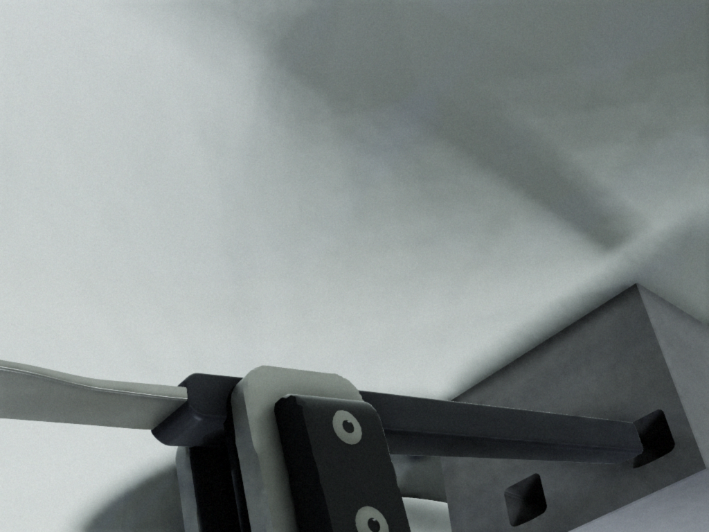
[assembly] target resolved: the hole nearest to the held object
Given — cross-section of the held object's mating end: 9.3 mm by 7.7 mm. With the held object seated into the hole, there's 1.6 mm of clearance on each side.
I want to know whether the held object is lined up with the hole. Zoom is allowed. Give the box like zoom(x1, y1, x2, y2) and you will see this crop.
zoom(479, 300, 709, 530)
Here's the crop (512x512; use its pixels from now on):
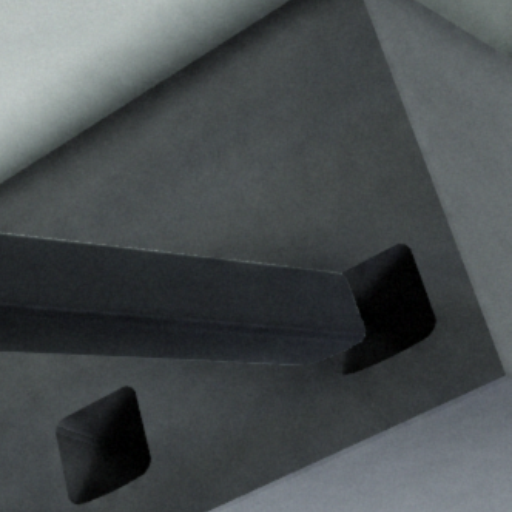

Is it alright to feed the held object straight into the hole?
Not yet. Tilt the held object's tail end 11 deg toward the top of the picture and 6 deg further from the camera, pivoting on its leading end. Turn it 4 deg anticlockwise, as seen from its tail end. Shift the held object 3 mm toward the top of the picture. Then slide it straight in.

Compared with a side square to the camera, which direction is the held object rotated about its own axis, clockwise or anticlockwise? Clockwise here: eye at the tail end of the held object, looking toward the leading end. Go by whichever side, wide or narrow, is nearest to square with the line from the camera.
Anticlockwise

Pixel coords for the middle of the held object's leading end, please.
(325, 320)

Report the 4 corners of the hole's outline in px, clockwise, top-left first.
(309, 289), (407, 238), (441, 333), (338, 382)

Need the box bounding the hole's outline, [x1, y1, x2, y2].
[309, 238, 441, 382]

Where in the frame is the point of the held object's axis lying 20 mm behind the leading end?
(204, 310)

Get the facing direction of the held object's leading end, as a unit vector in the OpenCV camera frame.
[0.78, 0.18, 0.60]

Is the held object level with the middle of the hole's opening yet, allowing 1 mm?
No

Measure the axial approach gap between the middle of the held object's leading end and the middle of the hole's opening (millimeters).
6 mm

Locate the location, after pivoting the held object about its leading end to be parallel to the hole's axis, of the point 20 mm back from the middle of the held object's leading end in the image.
(202, 266)

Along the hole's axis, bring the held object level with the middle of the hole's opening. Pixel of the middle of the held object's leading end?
(360, 335)

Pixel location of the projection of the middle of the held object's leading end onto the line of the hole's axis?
(337, 294)

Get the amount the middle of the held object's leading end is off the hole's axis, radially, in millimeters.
3 mm
